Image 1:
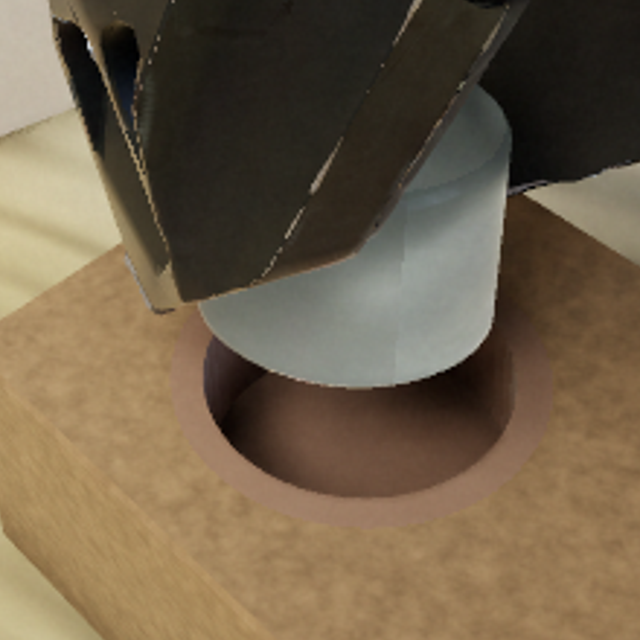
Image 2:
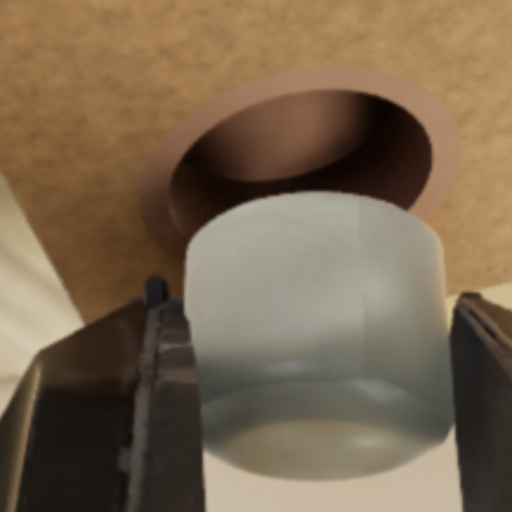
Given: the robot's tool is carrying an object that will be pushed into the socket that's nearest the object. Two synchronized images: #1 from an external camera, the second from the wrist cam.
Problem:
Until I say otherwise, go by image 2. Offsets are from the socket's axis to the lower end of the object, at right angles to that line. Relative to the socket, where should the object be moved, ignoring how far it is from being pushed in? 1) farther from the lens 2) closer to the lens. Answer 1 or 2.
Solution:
2
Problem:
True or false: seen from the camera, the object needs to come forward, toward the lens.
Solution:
True
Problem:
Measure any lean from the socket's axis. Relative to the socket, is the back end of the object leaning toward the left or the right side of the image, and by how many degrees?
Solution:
Toward the left side, 11 degrees
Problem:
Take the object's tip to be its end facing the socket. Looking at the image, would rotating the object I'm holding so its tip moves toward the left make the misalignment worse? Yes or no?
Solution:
No
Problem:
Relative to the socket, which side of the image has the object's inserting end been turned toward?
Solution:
Right
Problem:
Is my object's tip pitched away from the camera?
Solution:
No.
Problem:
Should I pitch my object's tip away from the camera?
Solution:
Yes.
